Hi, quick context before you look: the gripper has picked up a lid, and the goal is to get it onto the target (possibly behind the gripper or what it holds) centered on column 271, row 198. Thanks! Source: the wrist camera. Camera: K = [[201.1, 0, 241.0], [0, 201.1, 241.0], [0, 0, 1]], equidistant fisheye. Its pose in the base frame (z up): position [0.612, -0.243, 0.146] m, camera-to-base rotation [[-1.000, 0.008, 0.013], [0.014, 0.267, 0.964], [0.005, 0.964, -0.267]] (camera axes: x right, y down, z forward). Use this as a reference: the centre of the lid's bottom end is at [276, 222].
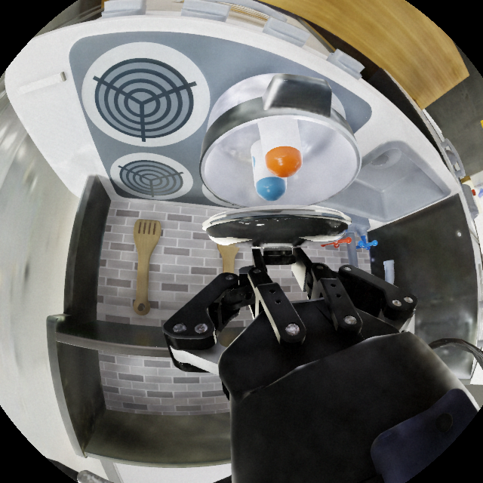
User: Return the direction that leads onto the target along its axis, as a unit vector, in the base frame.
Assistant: [0.00, 0.00, -1.00]

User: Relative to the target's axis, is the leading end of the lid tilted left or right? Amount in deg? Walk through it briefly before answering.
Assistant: Leading end at [276, 222]
30 mm back along its center line: [277, 258]
If it were straight, that would be at [278, 257]
The difference has a component of 1.0 px left
At about 1.24 px/mm, that's 1.0 / 1.24 = 0.8 mm
Its rear end leans asin(0.8 / 30) = 2° that way, so its leading end points right
So: 2° right

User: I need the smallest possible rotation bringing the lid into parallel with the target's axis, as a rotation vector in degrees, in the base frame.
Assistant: [11, 0, 0]

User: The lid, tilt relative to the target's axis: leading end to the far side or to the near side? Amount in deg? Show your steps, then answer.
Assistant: If it were straight, the lid would be seen about 69° from end-on
It's seen about 80° from end-on
Its rear end leans 80 - 69 = 11° to the far side, so its leading end points to the near side
So: 11° to the near side

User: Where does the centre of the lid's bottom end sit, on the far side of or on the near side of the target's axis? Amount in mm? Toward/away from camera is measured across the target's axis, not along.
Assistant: 1.9 mm to the near side
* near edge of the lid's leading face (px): [275, 205]
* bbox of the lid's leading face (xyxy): [207, 205, 345, 230]
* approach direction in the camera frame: [0.00, -0.96, 0.27]
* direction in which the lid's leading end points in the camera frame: [-0.01, -1.00, 0.08]
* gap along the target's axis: 23.3 mm
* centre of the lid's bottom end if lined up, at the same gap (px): [273, 223]
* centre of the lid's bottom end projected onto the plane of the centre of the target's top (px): [274, 197]
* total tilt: 11°
